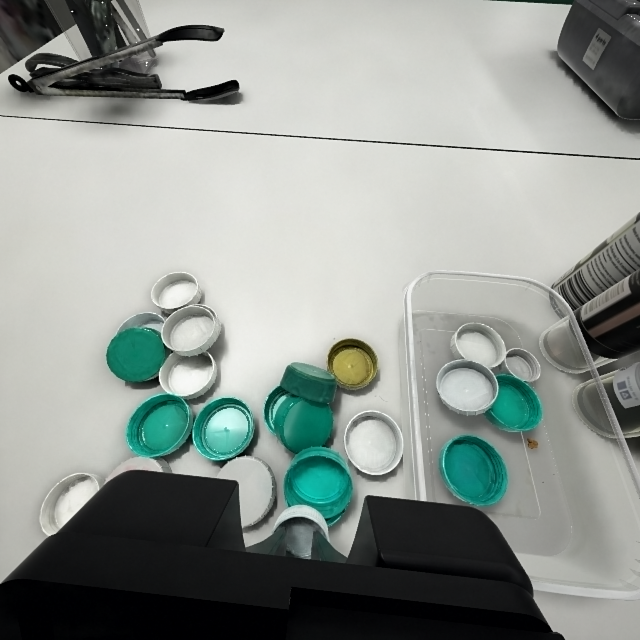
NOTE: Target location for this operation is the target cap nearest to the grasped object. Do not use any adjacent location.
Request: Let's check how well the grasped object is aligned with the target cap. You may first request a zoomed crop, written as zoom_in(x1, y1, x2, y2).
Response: zoom_in(230, 430, 390, 590)
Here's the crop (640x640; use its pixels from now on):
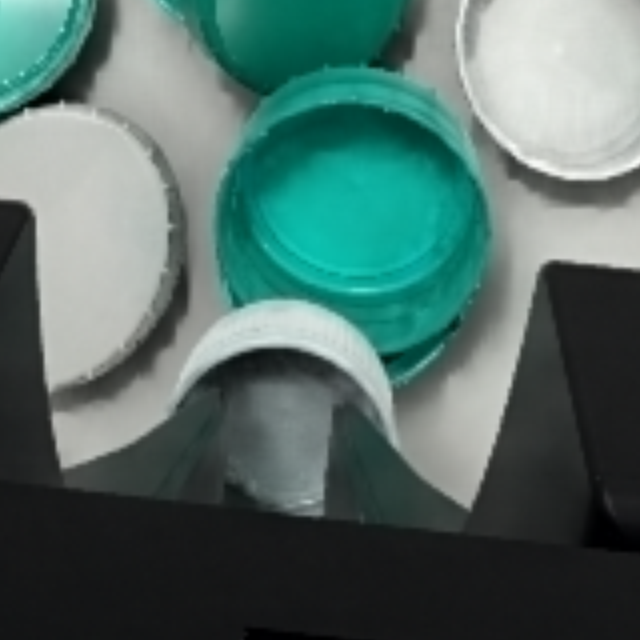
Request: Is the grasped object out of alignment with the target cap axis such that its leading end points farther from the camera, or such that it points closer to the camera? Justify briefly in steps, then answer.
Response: If it were straight, the grasped object would be seen about 44° from end-on
It's seen about 36° from end-on
Its back end leans 44 - 36 = 8° closer to the camera, so its leading end points farther from the camera
=> farther
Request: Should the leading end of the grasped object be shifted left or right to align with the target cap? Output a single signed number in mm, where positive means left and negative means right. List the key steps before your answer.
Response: Leading end at (286, 399), target cap at (351, 231)
Gap along the axis ≈ 27.3 mm
Pushed straight in, it lands at (309, 240)
Its miss has a component of 40.7 px left
Scale that way ≈ 6.83 px/mm
Offset = 40.7 / 6.83 = 6.0 mm
=> -6.0
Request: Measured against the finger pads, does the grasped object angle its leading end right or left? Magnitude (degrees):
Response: right, 2°
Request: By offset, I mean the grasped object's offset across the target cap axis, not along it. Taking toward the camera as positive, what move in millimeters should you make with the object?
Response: 2.4 mm
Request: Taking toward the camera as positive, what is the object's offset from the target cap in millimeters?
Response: -2.4 mm
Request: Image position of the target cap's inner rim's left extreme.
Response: (218, 212)
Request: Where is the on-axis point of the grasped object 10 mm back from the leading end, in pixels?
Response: (276, 463)
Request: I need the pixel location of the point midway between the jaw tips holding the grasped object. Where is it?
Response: (284, 431)
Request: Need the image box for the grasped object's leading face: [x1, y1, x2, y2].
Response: [180, 292, 392, 507]
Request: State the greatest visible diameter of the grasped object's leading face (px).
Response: 217 px
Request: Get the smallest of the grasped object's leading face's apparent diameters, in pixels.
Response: 209 px
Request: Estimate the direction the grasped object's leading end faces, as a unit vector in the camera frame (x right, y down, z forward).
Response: [0.04, 0.02, 1.00]
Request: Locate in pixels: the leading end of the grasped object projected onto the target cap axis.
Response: (336, 389)
